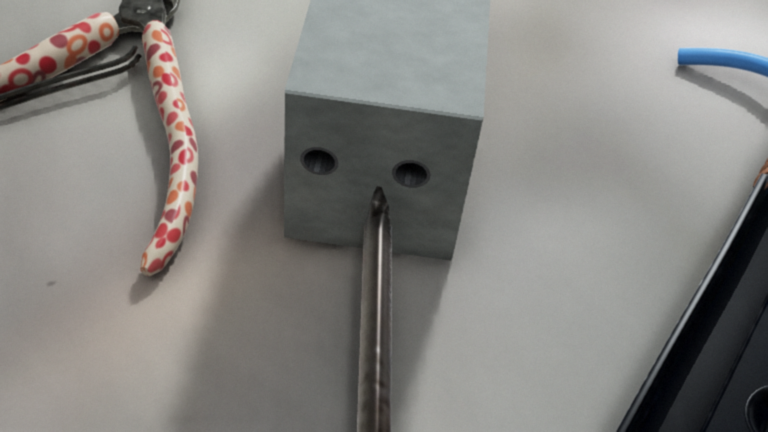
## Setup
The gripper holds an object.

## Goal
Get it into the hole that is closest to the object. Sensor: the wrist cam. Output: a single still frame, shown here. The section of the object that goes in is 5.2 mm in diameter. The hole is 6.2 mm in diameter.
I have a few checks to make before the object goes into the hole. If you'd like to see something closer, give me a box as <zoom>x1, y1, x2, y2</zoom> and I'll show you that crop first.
<zoom>310, 110, 470, 270</zoom>
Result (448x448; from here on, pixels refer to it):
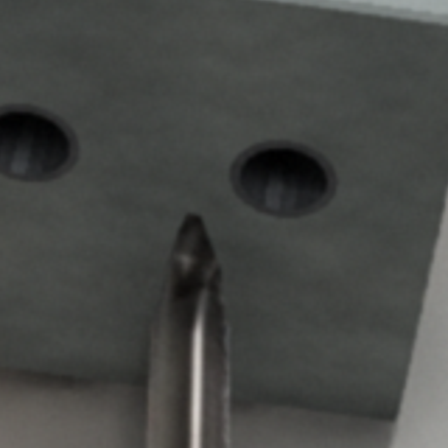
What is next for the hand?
Tilt the object's back end 6° left and 4° away from the camera, pivoting on its leading end. Move the object 6 mm right and 2 mm toward the camera. Then slide it straight in.
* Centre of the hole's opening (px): [283, 179]
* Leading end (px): [192, 219]
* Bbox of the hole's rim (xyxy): [239, 148, 327, 210]
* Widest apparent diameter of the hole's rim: 88 px
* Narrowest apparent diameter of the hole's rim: 62 px
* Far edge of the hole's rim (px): [278, 210]
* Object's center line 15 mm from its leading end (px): [189, 372]
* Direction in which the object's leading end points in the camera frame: [0.01, -0.69, 0.73]
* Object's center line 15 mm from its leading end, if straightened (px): [166, 381]
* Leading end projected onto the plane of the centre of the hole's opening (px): [197, 189]
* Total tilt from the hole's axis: 7°
